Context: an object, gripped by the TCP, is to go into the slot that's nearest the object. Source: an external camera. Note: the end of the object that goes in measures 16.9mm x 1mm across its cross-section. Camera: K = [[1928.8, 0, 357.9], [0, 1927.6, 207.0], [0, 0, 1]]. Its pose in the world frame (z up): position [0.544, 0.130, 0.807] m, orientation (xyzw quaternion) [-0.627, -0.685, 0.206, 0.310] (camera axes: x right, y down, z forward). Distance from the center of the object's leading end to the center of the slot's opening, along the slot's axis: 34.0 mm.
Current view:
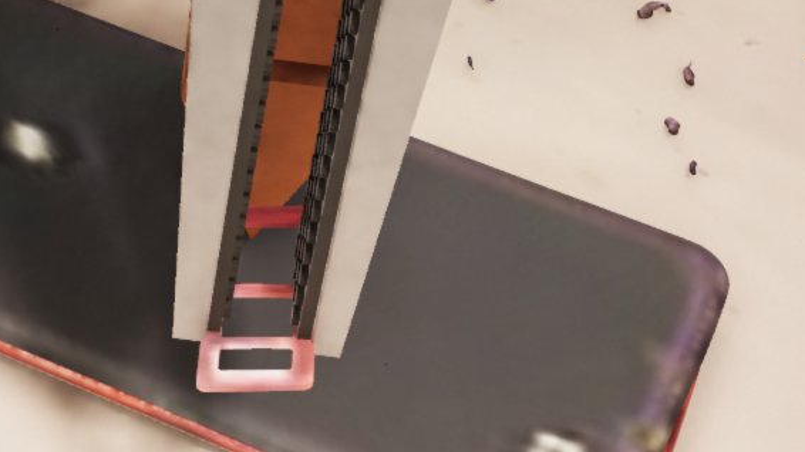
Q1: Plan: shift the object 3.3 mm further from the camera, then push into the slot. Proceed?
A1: No. Tilt the object's rear end 7.5° further from the camera, pivoting on its leading end. Twist it 5.7° clockwise, as seen from its rear end. Then make that move, and push it straight in.
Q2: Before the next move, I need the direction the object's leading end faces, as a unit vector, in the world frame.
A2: [-0.99, -0.01, -0.13]
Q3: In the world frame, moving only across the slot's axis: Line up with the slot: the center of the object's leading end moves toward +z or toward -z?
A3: -z
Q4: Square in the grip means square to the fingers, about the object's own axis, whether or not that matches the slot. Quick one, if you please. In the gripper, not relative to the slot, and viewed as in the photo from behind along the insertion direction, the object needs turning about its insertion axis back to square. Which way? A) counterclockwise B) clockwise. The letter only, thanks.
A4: B
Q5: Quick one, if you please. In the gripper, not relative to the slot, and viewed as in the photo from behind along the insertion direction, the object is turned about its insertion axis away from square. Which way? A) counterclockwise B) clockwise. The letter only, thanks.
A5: A
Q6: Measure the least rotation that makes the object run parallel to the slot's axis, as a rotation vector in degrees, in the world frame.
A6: [0, 8, -1]
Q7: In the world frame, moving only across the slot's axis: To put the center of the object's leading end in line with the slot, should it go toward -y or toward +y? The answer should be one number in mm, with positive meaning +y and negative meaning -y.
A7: 0.1
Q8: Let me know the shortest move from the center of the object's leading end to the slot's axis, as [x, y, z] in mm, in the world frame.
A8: [0.0, 0.1, -3.3]
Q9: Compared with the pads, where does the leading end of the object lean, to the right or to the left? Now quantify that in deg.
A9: 1.2° left
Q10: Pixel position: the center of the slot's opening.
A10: (278,70)
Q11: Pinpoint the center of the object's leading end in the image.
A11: (269,207)
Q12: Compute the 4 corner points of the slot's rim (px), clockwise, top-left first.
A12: (216,51), (342,67), (338,89), (213,73)
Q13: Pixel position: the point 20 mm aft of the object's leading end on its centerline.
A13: (266,295)
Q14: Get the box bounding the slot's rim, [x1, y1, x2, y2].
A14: [213, 51, 342, 89]
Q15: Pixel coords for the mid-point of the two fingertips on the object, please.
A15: (263,280)
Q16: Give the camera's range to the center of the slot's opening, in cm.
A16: 32.1 cm
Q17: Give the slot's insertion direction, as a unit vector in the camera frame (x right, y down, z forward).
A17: [0.02, -0.73, 0.68]
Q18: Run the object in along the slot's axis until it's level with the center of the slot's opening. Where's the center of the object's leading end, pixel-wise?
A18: (280,56)
